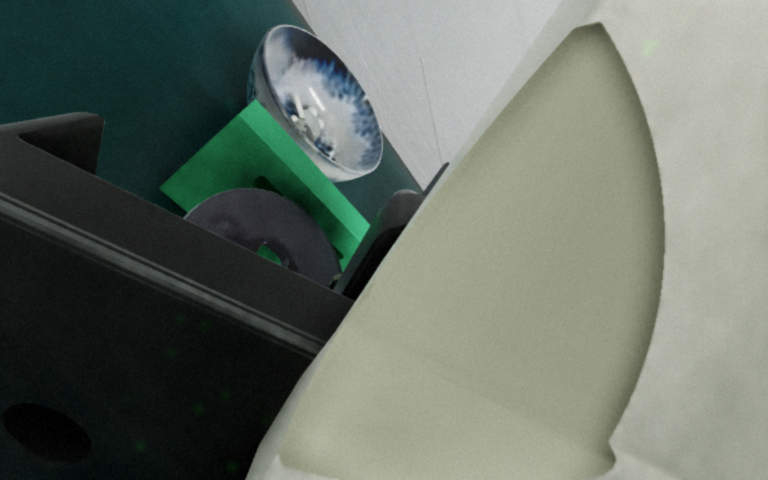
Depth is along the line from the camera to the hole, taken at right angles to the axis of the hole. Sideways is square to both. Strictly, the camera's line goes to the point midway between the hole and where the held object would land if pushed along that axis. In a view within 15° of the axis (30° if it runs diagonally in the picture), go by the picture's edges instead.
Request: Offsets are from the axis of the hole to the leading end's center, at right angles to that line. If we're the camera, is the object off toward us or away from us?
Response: toward us
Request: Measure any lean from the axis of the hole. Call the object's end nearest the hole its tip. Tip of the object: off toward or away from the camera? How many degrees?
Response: Toward, 4°
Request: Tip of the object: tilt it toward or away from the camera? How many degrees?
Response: Away, 4°
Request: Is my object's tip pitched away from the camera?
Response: No.
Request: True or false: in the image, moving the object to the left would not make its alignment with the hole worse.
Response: True
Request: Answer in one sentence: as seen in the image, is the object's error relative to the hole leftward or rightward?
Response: Its error is rightward.
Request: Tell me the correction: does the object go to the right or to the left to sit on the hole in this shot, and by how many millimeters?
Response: To the left, 3.1 millimeters
